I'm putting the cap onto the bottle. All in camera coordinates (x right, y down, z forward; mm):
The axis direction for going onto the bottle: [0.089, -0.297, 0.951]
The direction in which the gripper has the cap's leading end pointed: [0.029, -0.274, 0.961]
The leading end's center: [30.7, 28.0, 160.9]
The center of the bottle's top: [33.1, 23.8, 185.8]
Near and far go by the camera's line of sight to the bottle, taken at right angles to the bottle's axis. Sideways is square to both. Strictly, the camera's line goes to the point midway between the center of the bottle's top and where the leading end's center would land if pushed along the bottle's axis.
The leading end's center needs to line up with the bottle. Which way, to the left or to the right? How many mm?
1 mm left

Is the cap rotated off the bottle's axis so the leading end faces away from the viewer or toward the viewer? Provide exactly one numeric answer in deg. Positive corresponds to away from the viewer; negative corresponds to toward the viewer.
0.6

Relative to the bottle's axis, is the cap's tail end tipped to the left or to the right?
right

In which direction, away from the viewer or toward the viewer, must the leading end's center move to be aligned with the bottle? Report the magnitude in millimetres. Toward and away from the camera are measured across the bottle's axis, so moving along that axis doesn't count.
3 mm away
